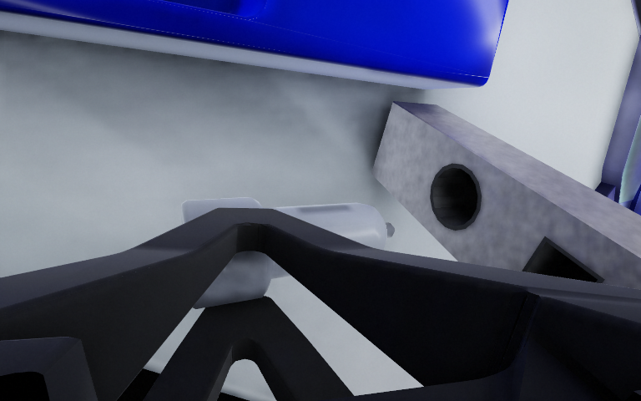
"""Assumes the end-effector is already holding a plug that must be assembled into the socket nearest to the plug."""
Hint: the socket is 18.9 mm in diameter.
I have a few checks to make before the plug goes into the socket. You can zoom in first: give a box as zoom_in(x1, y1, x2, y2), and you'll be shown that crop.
zoom_in(320, 140, 520, 340)
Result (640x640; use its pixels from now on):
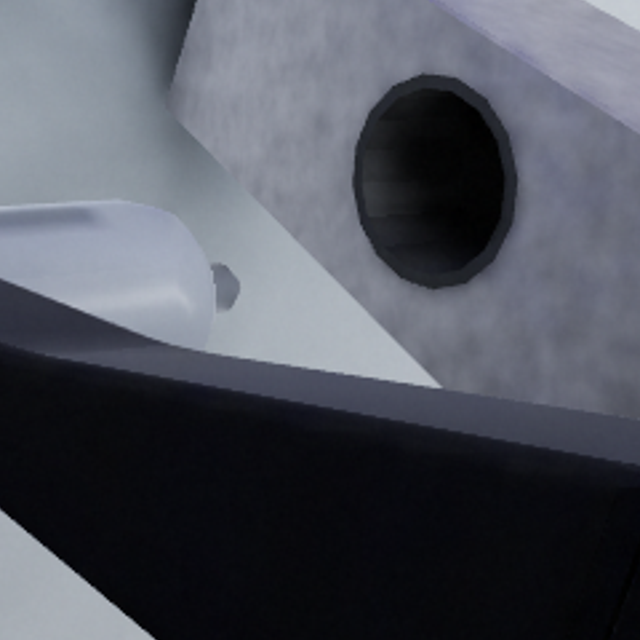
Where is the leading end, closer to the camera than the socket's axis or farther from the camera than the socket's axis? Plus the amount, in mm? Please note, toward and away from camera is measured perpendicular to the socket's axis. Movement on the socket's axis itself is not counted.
Farther, 4 mm
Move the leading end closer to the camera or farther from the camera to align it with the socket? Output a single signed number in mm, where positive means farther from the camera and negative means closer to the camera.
-4
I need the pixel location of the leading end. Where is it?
[234, 286]
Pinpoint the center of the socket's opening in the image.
[427, 181]
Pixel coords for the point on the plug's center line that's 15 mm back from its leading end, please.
[100, 301]
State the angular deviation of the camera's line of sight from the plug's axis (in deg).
54 degrees
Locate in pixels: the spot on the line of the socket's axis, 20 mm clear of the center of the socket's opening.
[271, 190]
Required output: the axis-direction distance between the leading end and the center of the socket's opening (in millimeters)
22 mm
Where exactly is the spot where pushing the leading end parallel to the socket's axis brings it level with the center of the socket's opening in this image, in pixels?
[405, 269]
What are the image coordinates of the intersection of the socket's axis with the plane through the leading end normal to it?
[252, 191]
